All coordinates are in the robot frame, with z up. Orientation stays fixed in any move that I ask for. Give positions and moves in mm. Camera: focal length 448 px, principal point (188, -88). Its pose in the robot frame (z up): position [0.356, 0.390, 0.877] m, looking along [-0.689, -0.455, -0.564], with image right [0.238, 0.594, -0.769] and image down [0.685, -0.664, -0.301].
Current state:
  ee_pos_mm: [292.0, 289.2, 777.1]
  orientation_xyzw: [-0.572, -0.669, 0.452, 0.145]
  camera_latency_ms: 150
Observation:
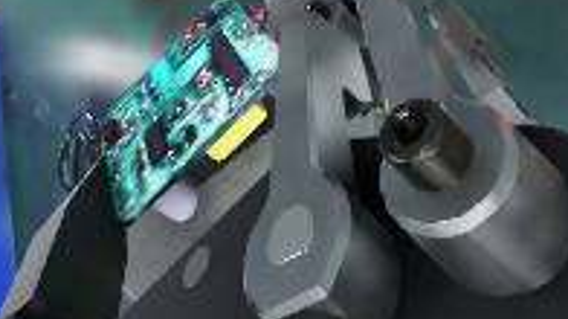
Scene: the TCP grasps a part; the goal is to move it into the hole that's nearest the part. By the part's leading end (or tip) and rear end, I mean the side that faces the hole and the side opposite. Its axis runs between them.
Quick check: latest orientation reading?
[-0.572, -0.669, 0.452, 0.145]

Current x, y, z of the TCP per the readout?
[292.0, 289.2, 777.1]
